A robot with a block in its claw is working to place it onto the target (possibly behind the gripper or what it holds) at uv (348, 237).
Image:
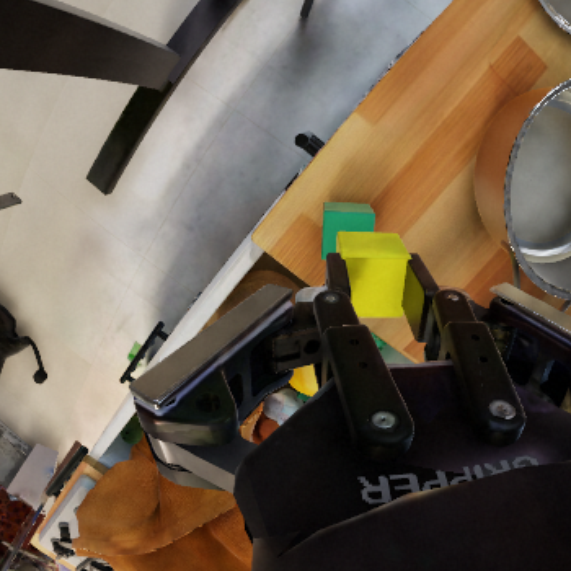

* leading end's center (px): [365, 259]
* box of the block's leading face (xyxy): [333, 230, 398, 286]
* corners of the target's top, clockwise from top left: [324, 211], [375, 213], [371, 262], [321, 260]
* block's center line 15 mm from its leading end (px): [369, 273]
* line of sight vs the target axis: 16.4 degrees

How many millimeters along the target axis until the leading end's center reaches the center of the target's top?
Unclear from this far: about 17 to 40 mm. A closer look would help.
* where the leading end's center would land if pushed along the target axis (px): [358, 238]

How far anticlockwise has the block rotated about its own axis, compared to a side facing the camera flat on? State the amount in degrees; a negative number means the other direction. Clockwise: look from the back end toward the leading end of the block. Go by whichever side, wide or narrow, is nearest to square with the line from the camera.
-20.2

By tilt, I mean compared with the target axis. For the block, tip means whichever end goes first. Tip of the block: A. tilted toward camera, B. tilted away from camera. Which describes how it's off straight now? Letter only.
A

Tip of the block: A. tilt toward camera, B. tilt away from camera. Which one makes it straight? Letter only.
B

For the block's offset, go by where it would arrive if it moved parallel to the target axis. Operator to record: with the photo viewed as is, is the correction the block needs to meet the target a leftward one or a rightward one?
Leftward

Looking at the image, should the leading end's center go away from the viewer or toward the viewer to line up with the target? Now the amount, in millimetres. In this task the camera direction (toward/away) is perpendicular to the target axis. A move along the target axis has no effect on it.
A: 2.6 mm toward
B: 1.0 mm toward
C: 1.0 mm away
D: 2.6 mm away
A

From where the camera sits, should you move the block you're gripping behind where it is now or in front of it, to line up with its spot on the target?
In front

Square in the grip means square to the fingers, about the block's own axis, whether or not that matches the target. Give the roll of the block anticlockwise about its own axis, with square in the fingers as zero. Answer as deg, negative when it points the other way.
-0.9

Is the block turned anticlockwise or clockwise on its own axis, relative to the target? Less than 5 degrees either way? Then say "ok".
ok
